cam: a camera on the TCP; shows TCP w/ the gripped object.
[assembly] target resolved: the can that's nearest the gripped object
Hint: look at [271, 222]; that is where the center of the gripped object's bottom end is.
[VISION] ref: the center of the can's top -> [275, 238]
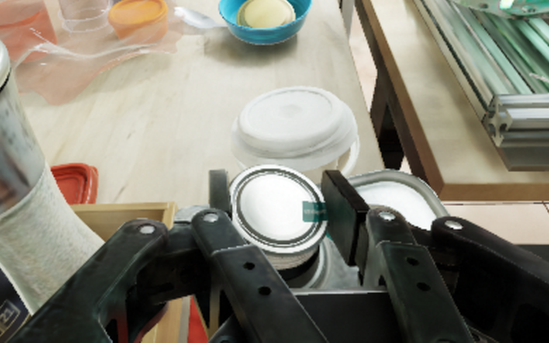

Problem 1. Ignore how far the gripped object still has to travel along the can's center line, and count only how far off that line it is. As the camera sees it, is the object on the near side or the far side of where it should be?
the far side
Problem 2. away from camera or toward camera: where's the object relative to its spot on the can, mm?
away from camera, 2.4 mm
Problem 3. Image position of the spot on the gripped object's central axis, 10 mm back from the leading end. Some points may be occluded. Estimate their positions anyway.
[276, 209]
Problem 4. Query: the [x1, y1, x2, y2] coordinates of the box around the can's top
[232, 201, 320, 282]
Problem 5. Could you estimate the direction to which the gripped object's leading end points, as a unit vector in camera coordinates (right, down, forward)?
[-0.14, 0.71, 0.69]
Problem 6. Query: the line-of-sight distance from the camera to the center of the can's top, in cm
18.2 cm
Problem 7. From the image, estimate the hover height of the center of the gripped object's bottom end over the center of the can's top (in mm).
9.5
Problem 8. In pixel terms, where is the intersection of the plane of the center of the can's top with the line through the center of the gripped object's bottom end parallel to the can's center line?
[271, 233]
